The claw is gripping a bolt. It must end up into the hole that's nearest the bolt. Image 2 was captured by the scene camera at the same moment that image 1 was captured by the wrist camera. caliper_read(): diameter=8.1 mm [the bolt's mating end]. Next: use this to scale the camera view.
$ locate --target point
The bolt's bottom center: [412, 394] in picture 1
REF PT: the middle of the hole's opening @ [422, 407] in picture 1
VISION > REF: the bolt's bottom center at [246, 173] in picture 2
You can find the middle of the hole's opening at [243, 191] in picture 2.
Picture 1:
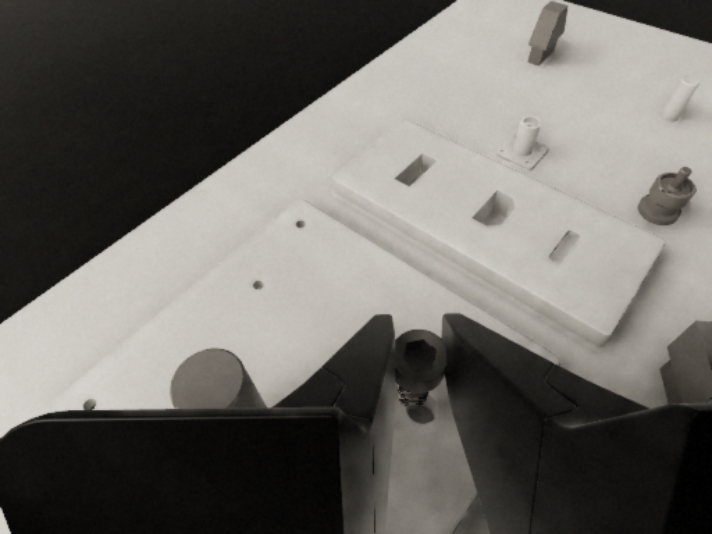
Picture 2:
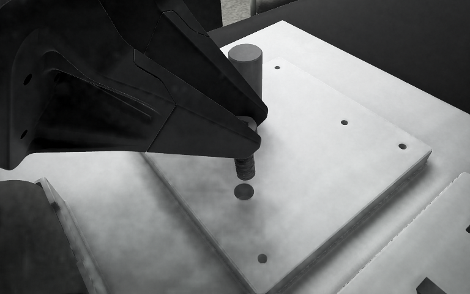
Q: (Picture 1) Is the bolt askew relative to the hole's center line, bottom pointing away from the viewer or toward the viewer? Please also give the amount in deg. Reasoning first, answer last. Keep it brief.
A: If it were straight, the bolt would be seen about 21° from end-on
It's seen about 18° from end-on
Its upper end leans 21 - 18 = 3° toward the viewer, so its bottom points away from the viewer
=> 3 deg away

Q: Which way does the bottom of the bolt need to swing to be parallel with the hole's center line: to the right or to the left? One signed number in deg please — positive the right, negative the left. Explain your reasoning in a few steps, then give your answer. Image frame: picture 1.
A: Bottom at [412, 394]
20 mm back along its center line: [417, 367]
If it were straight, that would be at [416, 363]
The difference has a component of 1.5 px to the right
At about 4.28 px/mm, that's 1.5 / 4.28 = 0.4 mm
Its upper end leans asin(0.4 / 20) = 1° that way, so its bottom points to the left
=> +1
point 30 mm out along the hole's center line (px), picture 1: [431, 363]
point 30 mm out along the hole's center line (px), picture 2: [241, 146]
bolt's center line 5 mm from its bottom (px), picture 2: [245, 166]
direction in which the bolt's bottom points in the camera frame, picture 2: [0.11, 0.68, 0.73]
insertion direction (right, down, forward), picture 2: [0.05, 0.67, 0.74]
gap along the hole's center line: 9.1 mm
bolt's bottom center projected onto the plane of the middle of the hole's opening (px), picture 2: [246, 185]
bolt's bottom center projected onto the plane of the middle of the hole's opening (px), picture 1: [410, 405]
